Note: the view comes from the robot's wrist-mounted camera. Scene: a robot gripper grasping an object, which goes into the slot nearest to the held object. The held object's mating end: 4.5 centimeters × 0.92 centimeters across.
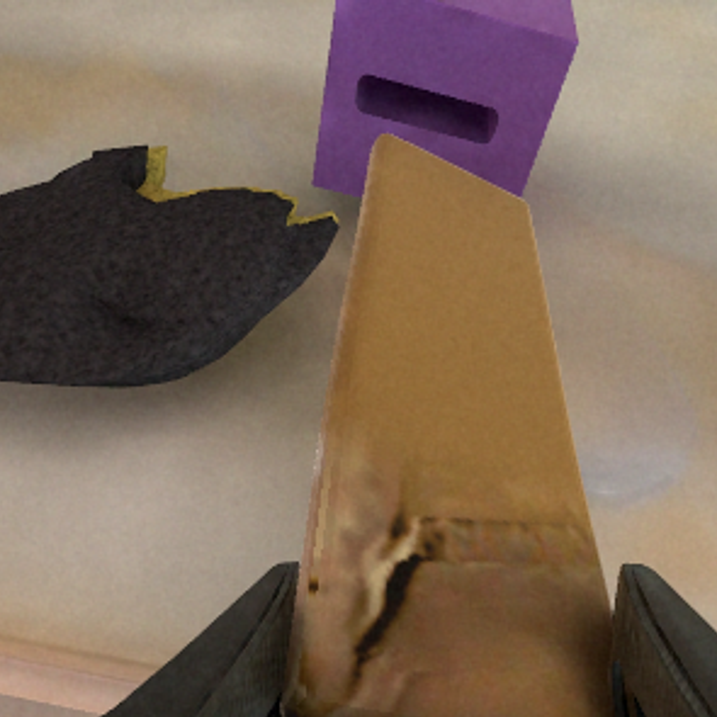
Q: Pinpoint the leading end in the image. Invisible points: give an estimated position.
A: (451, 178)
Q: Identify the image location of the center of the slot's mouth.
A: (427, 110)
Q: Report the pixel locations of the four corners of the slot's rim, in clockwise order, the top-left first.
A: (359, 71), (502, 110), (490, 146), (352, 110)
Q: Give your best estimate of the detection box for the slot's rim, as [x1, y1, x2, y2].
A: [352, 71, 502, 146]
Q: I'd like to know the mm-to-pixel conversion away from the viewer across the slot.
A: 2.8
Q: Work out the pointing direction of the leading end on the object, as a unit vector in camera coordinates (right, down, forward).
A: [-0.03, -0.66, 0.75]
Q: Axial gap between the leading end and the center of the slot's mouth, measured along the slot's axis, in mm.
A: 71.1 mm
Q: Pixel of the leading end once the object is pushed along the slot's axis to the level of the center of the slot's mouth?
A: (460, 62)
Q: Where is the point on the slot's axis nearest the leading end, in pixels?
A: (411, 230)
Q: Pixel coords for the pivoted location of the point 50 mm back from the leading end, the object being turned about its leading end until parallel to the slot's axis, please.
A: (442, 301)
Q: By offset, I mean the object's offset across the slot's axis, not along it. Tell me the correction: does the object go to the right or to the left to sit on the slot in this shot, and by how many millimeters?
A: To the left, 9.4 millimeters
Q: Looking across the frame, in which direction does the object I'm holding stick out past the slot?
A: To the right.
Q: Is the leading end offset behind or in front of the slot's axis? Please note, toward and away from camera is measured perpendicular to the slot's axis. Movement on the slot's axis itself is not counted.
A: in front
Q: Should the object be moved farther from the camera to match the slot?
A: Yes
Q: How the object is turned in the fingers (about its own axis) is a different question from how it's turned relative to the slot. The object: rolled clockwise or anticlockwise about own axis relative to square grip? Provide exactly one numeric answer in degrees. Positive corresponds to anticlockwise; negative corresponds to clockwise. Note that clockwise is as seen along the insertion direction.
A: -28
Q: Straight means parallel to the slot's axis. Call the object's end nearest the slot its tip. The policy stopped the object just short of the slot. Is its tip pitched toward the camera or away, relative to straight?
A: Its tip is pitched away from the camera.
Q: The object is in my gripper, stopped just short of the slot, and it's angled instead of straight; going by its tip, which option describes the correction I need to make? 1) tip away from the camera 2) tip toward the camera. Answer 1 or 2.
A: 2
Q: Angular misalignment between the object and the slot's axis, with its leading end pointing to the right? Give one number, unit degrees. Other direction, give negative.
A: -3
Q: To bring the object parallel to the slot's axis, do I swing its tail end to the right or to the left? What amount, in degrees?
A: left, 3 deg
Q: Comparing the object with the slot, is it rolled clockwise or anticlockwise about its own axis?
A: clockwise
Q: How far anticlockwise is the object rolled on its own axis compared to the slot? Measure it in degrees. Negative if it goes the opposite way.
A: -13
